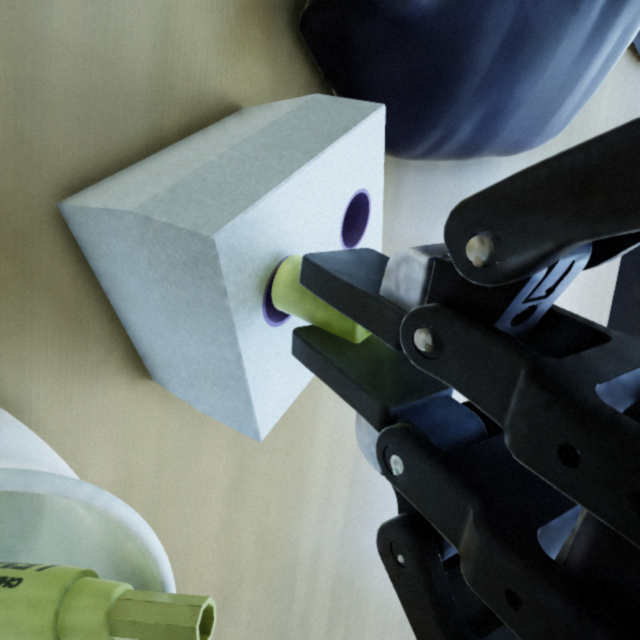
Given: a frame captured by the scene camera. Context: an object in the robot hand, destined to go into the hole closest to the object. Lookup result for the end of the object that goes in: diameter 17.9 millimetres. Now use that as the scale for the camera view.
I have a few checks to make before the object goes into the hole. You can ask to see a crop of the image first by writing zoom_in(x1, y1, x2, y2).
zoom_in(210, 150, 390, 330)
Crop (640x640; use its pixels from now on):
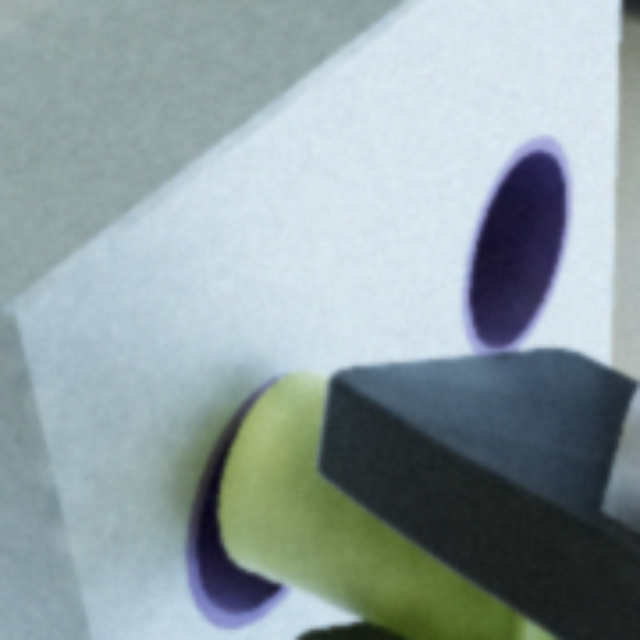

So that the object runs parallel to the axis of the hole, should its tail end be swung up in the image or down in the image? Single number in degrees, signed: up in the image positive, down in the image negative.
0

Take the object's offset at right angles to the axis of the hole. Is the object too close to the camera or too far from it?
Too close
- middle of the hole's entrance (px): (267, 502)
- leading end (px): (280, 470)
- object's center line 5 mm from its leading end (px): (334, 490)
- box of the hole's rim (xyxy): [196, 387, 332, 613]
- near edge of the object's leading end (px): (228, 451)
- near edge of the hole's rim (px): (208, 482)
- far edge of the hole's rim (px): (320, 520)
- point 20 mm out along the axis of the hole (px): (485, 580)
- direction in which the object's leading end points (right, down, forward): [-0.84, -0.33, 0.43]
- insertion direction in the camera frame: [-0.85, -0.32, 0.42]
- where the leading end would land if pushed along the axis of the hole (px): (243, 457)
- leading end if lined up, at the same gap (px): (303, 515)
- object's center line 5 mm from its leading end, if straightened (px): (335, 489)
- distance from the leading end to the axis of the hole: 6.4 mm
